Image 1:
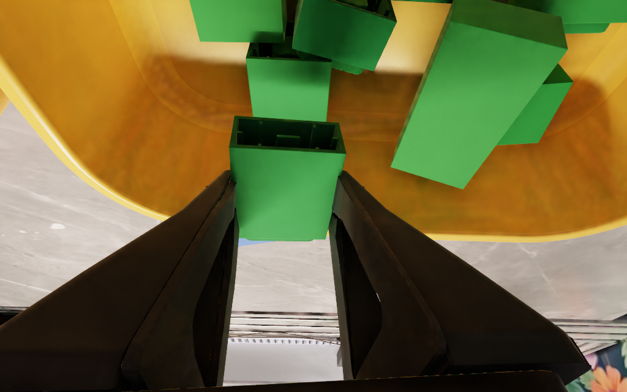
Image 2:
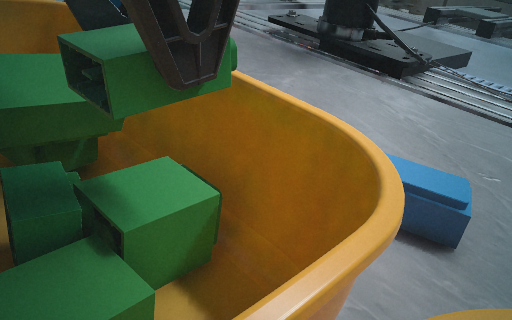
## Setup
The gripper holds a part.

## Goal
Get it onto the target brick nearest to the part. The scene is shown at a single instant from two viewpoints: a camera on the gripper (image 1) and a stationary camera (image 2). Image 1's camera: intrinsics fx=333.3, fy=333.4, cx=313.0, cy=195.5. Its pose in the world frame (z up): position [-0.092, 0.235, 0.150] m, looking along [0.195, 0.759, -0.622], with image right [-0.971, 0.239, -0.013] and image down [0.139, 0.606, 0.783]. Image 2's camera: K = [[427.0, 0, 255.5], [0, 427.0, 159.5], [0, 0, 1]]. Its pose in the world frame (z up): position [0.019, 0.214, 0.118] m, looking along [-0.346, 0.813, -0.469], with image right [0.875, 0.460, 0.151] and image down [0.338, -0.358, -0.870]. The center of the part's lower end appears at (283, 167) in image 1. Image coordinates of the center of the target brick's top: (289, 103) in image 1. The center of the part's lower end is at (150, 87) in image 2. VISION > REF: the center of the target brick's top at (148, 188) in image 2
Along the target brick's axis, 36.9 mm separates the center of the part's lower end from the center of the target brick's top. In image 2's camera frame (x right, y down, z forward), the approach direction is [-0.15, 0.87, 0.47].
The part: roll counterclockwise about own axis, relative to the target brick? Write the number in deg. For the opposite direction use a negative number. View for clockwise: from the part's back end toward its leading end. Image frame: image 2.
-5
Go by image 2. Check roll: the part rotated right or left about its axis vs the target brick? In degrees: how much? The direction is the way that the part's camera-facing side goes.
Left, 5°
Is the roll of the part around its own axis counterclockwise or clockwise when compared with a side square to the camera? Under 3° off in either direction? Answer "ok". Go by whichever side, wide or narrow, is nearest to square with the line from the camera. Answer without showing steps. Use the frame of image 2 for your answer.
Counterclockwise
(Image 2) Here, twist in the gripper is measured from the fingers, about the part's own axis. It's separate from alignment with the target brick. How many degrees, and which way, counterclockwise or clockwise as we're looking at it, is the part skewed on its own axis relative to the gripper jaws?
2 degrees clockwise
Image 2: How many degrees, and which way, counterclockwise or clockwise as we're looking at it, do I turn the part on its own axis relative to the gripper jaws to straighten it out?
2 degrees counterclockwise
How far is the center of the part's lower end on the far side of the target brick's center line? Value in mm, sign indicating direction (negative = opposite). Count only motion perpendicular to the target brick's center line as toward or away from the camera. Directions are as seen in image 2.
-0.3
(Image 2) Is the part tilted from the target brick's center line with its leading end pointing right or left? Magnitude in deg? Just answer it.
Right, 9°
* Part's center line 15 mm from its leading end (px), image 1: (284, 198)
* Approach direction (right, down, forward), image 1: [0.01, -0.78, 0.62]
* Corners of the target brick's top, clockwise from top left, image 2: (71, 183), (167, 155), (221, 193), (123, 233)
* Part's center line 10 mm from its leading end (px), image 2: (146, 54)
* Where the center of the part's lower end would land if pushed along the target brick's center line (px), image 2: (146, 188)
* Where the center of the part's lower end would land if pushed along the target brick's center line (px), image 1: (289, 102)
